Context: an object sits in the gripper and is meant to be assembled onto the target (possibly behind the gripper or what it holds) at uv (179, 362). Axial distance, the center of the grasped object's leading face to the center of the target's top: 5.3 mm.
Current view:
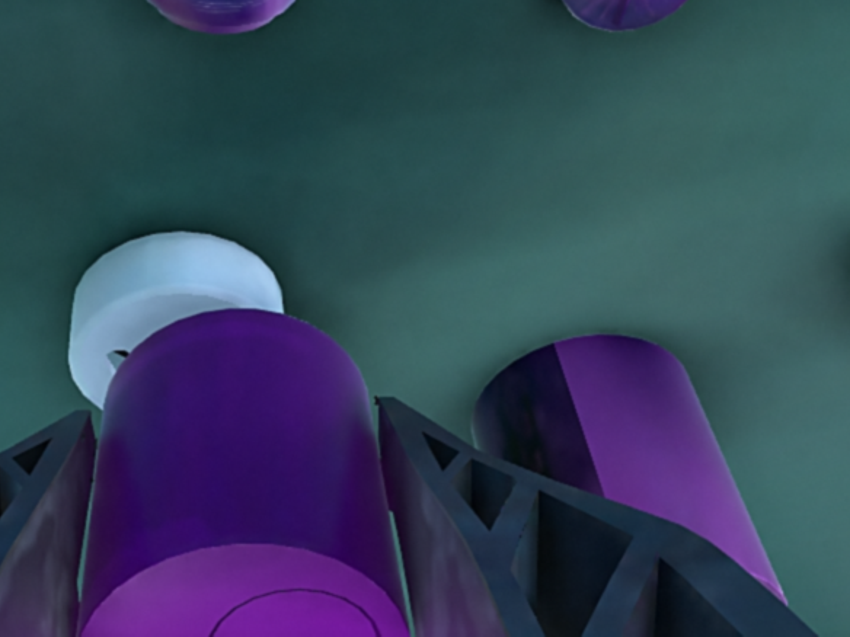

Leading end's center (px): (236, 415)
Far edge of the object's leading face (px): (238, 515)
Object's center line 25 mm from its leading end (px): (242, 616)
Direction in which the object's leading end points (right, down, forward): [-0.05, -0.43, 0.90]
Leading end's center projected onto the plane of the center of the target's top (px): (234, 375)

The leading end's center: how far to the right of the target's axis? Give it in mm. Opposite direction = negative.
5.8

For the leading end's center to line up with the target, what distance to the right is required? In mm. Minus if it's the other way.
-5.8

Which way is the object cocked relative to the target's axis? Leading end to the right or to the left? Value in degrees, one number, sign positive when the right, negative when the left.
1.4

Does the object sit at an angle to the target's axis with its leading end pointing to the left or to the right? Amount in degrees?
Right, 1.4°

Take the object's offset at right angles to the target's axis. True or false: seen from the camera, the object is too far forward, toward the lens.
False

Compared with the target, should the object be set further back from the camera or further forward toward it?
Further forward

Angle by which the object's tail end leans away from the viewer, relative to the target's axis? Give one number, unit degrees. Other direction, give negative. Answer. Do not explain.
-10.9

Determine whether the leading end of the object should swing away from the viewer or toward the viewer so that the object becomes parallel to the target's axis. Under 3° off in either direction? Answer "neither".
Toward
